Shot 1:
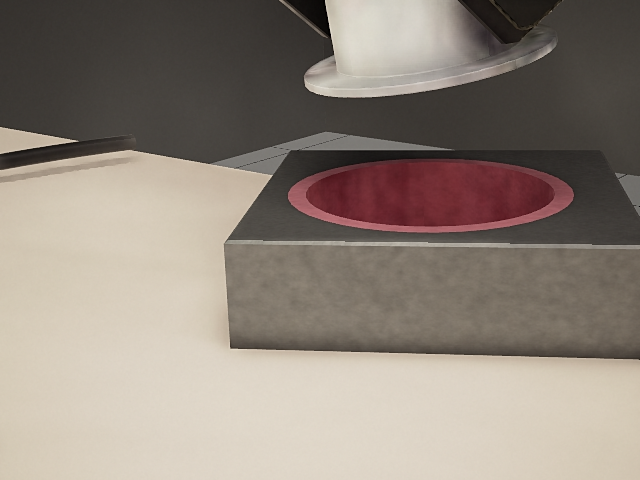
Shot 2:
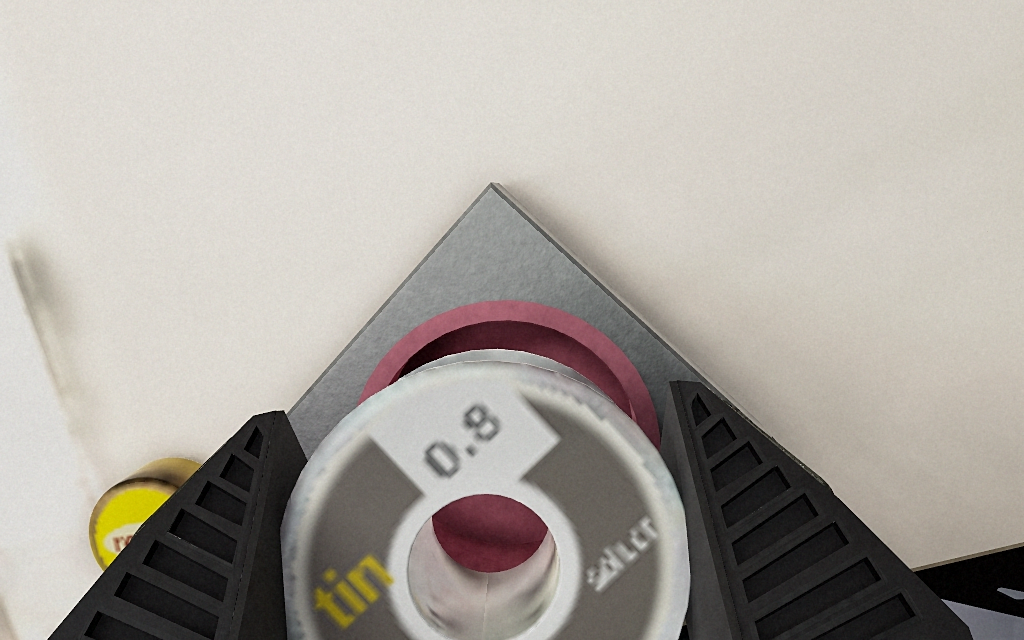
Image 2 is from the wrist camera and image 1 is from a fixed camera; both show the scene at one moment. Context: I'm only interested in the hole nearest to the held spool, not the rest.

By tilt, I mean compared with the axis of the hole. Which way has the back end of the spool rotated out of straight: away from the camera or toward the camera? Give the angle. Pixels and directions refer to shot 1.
Toward the camera, 2.7°
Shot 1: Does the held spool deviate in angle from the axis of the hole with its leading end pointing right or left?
Right
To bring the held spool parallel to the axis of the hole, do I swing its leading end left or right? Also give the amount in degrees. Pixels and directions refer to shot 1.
9.2° left
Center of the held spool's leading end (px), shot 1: (429, 64)
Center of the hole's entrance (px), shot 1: (428, 190)
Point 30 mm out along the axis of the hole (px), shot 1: (429, 64)
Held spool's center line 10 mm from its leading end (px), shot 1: (422, 20)
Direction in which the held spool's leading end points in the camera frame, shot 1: [0.19, 0.92, 0.33]
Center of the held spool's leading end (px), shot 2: (491, 511)
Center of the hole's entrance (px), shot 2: (503, 454)
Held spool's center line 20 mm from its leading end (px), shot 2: (489, 546)
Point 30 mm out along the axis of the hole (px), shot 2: (492, 512)
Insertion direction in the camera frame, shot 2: [0.06, -0.16, 0.98]
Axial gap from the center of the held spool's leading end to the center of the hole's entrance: 30 mm
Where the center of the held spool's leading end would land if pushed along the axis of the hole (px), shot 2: (502, 454)
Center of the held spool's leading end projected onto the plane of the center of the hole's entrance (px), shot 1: (429, 190)
